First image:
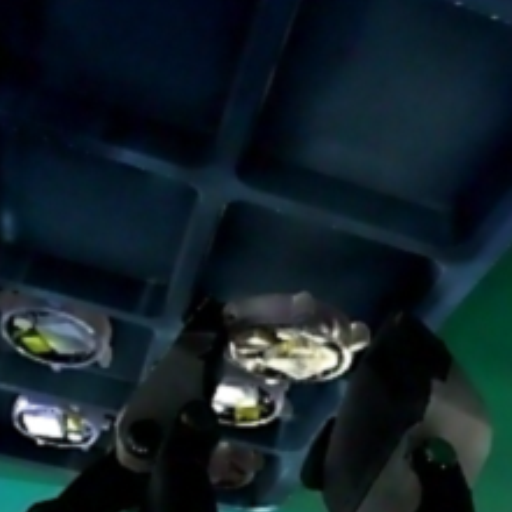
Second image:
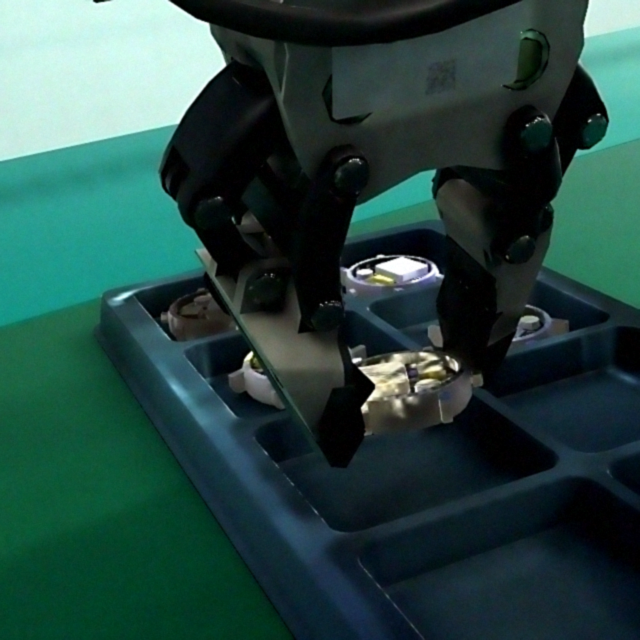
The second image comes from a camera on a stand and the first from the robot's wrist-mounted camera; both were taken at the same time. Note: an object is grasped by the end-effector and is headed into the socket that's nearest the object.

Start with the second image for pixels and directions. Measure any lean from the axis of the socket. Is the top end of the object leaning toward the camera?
No

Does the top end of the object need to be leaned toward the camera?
Yes

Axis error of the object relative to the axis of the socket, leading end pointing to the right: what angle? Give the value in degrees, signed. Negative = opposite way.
4.8

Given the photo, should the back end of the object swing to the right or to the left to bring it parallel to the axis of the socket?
right

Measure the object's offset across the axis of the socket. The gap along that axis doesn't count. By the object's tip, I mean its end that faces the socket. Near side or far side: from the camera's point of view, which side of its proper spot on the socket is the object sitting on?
Far side

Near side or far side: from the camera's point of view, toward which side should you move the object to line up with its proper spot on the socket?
Near side
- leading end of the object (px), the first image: (290, 324)
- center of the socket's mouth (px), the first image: (302, 297)
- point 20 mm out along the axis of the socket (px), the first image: (296, 355)
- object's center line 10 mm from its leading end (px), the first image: (286, 356)
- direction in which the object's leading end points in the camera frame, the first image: [0.09, -0.77, 0.63]
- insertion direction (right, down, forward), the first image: [0.09, -0.69, 0.72]
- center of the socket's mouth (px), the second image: (398, 444)
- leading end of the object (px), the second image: (402, 408)
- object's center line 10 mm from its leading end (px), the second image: (396, 372)
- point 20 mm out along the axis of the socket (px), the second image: (393, 376)
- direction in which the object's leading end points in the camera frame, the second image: [0.17, 0.95, 0.28]
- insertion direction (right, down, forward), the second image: [0.09, 0.92, 0.37]
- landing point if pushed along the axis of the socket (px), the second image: (404, 440)
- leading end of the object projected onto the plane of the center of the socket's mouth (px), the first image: (293, 297)

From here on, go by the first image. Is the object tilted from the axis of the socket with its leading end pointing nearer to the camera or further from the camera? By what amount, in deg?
nearer, 7.2°

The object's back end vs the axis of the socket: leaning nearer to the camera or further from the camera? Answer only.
further

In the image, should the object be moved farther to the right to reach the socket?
Yes
